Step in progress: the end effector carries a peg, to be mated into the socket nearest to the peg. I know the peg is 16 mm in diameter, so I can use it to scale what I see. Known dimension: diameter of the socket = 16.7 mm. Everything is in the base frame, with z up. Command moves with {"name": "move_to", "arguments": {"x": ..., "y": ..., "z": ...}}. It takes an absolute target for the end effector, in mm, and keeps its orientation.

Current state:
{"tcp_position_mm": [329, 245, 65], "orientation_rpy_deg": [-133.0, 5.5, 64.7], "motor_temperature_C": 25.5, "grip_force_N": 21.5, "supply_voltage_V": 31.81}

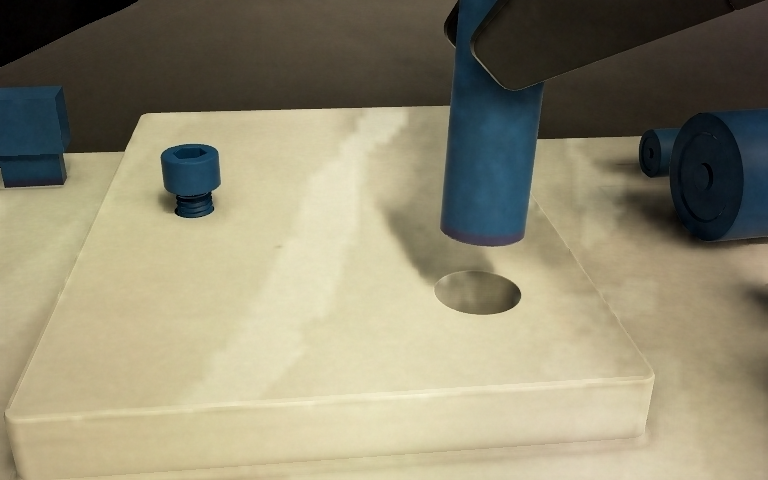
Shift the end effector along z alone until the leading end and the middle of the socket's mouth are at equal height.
{"name": "move_to", "arguments": {"x": 329, "y": 245, "z": 52}}

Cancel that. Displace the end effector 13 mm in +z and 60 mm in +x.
{"name": "move_to", "arguments": {"x": 389, "y": 245, "z": 78}}
